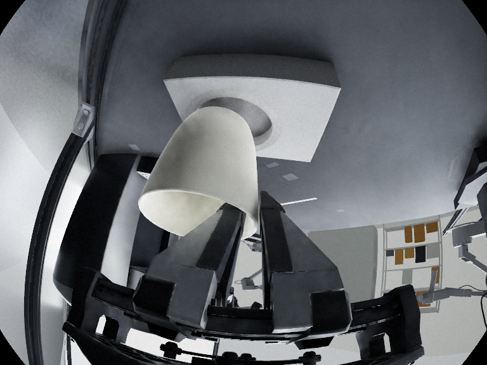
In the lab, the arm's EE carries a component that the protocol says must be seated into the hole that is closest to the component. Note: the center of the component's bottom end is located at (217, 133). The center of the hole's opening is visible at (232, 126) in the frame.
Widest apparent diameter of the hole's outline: 79 px
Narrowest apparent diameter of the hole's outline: 49 px
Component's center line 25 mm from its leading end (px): (212, 152)
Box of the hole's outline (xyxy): [194, 96, 272, 148]
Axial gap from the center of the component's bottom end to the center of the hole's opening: 6.7 mm
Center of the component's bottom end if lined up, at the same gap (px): (231, 132)
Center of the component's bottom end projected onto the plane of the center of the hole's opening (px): (219, 127)
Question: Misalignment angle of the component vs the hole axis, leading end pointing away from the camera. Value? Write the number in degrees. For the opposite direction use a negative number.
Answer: 12
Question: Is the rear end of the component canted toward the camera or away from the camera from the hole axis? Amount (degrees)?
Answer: 12° toward
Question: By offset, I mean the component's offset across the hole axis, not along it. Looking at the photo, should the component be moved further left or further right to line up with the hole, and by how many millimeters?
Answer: Further right, 11.7 mm
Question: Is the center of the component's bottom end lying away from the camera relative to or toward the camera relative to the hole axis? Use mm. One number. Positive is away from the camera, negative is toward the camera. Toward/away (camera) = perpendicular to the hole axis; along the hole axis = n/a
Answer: 6.4
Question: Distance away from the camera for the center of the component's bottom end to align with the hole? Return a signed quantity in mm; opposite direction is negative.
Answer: -6.4
